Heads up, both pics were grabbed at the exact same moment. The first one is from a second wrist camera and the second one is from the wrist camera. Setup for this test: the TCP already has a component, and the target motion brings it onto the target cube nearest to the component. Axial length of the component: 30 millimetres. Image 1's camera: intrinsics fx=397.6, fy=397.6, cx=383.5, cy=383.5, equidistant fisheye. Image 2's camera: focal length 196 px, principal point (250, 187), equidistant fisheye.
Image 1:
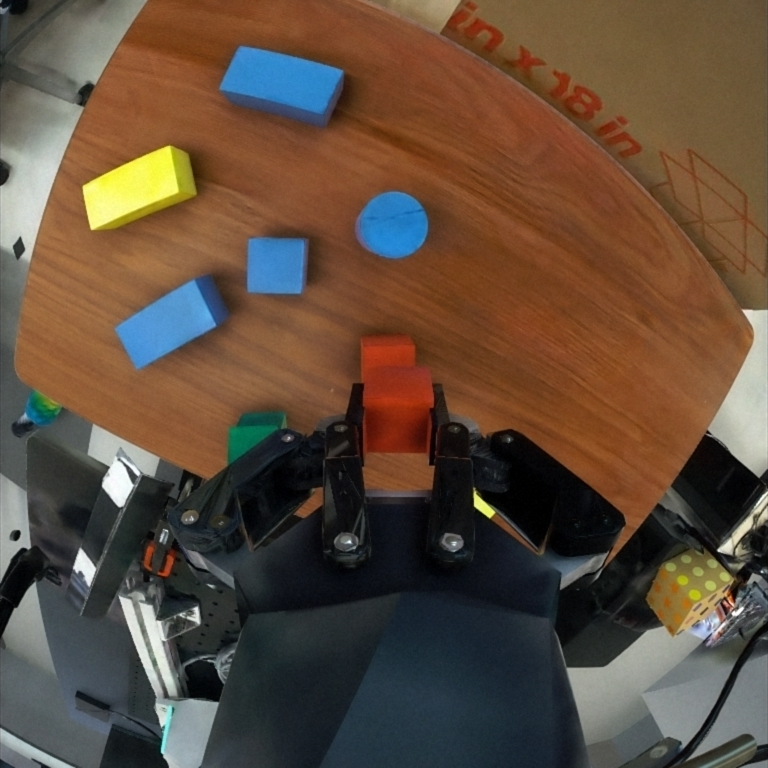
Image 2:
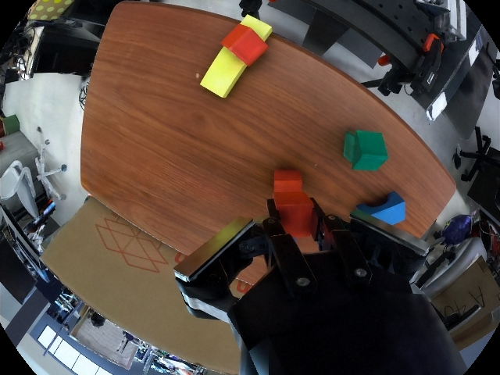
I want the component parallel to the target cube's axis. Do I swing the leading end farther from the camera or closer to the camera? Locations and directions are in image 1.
Farther

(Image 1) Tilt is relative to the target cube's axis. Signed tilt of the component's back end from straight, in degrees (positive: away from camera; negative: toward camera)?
+5.6°

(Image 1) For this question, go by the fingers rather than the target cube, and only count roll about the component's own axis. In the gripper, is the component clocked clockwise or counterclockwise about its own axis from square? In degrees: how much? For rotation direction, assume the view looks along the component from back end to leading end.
0.7° clockwise

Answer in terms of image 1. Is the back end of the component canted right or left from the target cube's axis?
Left

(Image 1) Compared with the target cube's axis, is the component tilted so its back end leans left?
Yes
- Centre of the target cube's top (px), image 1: (389, 371)
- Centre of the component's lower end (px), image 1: (397, 391)
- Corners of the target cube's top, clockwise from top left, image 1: (362, 346), (416, 344), (414, 395), (363, 397)
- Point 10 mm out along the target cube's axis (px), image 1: (391, 377)
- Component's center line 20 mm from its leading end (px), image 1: (397, 414)
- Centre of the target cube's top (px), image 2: (287, 193)
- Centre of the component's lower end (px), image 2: (288, 206)
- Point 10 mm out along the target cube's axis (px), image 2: (287, 197)
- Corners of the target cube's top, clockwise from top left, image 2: (273, 179), (302, 180), (300, 206), (273, 205)
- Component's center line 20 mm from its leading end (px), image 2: (292, 215)
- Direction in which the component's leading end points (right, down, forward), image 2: [0.01, -0.29, 0.96]
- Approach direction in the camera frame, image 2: [0.14, -0.43, 0.89]
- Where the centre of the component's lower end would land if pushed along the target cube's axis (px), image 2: (287, 192)
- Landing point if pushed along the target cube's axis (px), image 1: (390, 372)
